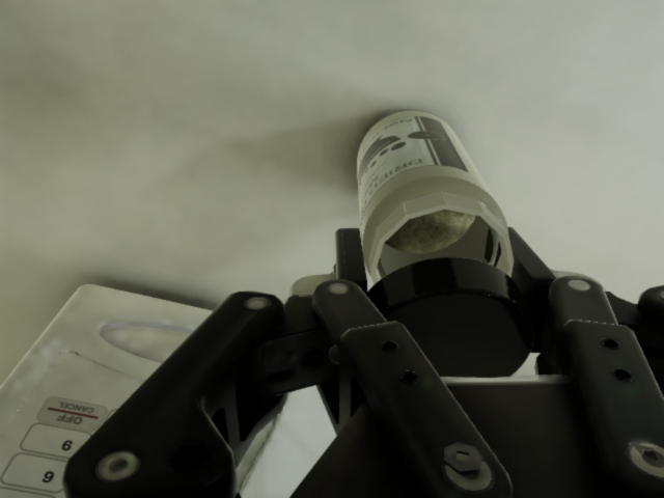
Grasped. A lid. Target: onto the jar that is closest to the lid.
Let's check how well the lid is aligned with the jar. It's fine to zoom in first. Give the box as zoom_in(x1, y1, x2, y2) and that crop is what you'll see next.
zoom_in(290, 120, 610, 440)
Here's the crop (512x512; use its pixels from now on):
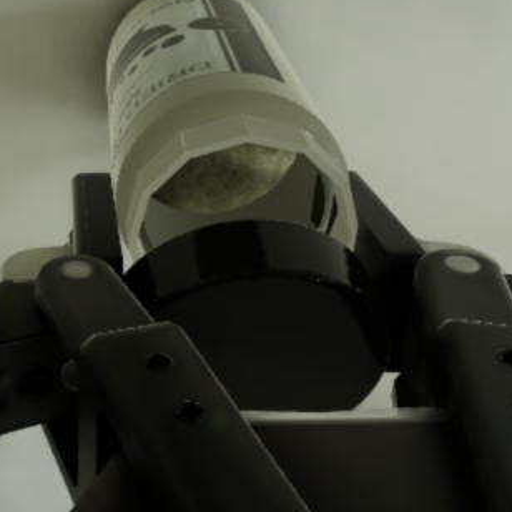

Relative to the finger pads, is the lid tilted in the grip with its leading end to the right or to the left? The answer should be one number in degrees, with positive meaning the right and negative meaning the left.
0

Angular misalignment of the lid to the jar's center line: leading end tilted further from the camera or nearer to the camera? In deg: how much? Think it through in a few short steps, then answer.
If it were straight, the lid would be seen about 37° from end-on
It's seen about 49° from end-on
Its tail end leans 49 - 37 = 12° further from the camera, so its leading end points nearer to the camera
Answer: 12 degrees nearer

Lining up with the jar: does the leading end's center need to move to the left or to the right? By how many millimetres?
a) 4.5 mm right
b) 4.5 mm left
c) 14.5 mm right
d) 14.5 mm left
a

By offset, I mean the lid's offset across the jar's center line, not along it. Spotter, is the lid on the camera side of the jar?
No

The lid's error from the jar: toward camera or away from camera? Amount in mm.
Away from camera, 10.3 mm.
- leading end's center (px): [236, 316]
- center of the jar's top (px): [243, 240]
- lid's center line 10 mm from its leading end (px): [246, 363]
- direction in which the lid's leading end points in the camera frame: [-0.02, -0.66, 0.75]
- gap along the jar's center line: 6.3 mm
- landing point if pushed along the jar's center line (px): [231, 295]
